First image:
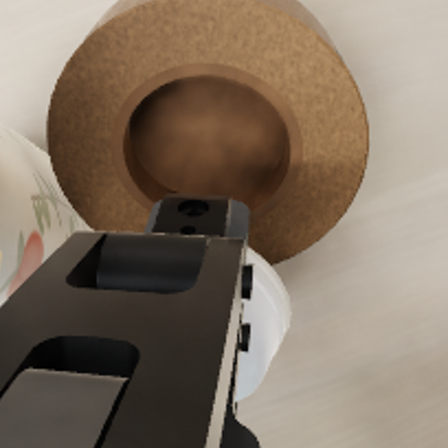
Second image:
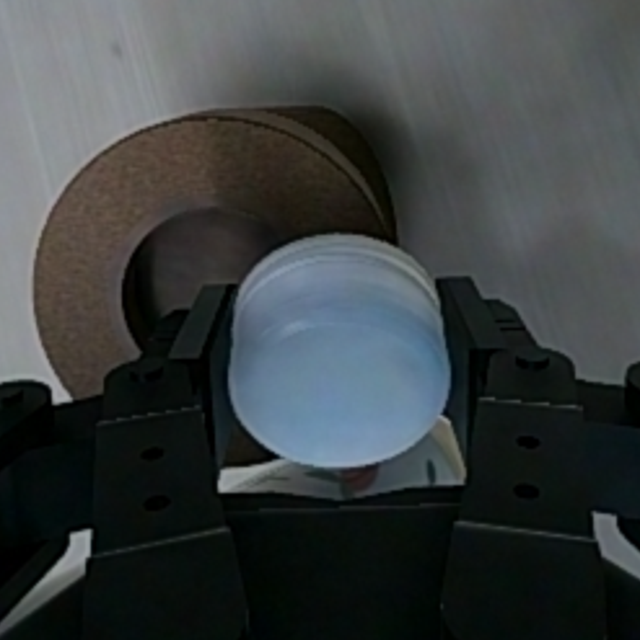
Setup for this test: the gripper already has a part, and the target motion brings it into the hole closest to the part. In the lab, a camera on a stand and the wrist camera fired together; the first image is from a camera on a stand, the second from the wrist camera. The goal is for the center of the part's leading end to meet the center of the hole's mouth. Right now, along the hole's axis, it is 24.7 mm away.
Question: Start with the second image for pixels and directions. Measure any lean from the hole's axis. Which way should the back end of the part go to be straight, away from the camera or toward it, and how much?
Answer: Toward the camera, 18.6 degrees.
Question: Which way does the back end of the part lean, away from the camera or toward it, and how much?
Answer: Away from the camera, 18.6 degrees.
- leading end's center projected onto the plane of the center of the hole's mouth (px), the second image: (336, 286)
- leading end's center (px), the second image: (337, 320)
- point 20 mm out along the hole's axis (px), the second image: (201, 328)
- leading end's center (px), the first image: (214, 296)
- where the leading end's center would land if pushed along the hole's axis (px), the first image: (216, 238)
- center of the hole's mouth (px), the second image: (215, 299)
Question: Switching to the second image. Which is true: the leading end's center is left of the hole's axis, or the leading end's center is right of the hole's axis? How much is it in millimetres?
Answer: 26.2 mm right
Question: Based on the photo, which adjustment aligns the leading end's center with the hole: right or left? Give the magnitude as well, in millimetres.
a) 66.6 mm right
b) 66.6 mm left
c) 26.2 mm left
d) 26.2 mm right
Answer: c
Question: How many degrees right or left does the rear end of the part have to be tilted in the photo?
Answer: 6.0° left.
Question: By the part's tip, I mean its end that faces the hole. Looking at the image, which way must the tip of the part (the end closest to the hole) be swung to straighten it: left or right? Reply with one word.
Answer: right
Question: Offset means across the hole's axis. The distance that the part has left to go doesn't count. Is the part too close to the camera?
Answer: Yes.
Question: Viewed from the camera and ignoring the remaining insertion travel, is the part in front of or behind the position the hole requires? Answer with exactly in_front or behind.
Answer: in_front
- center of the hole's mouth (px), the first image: (206, 152)
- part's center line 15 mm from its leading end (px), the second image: (339, 372)
